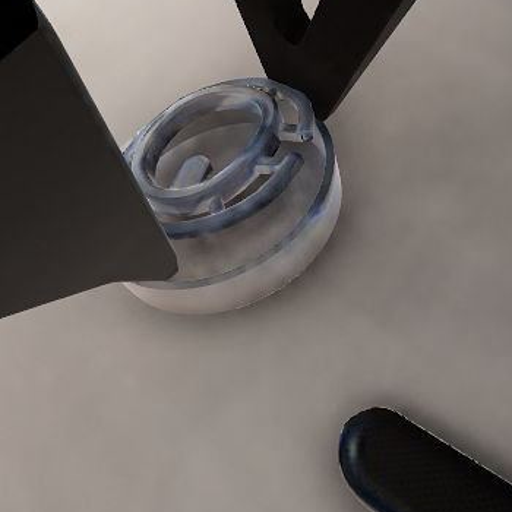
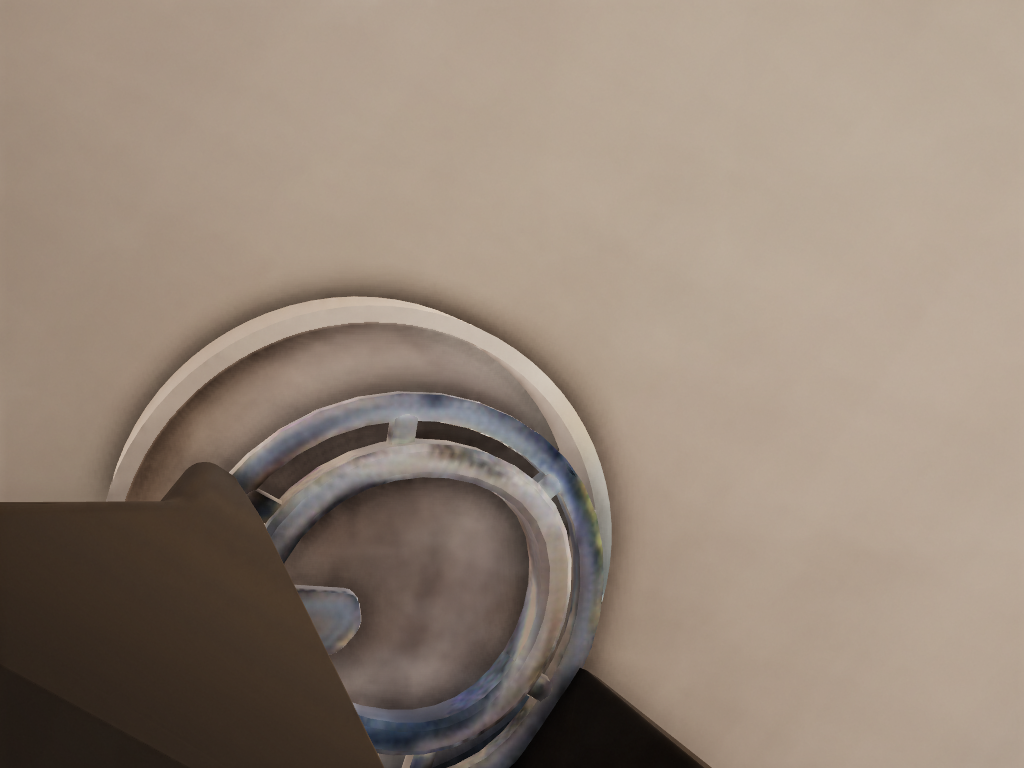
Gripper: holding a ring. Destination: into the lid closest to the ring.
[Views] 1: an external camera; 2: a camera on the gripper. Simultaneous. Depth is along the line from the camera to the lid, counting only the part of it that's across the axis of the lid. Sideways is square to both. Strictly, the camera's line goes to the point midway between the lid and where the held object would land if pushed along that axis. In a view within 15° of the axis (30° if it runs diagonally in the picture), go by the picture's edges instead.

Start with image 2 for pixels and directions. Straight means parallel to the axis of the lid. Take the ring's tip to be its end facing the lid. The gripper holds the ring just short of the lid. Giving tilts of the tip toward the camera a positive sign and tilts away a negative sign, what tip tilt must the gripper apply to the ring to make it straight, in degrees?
+4°
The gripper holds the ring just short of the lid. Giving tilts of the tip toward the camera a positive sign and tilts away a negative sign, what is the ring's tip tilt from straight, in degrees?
-4°
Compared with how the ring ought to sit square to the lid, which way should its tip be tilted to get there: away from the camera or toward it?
Toward it
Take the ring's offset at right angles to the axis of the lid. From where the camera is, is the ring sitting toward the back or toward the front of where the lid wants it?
back
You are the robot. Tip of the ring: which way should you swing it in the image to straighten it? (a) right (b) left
a
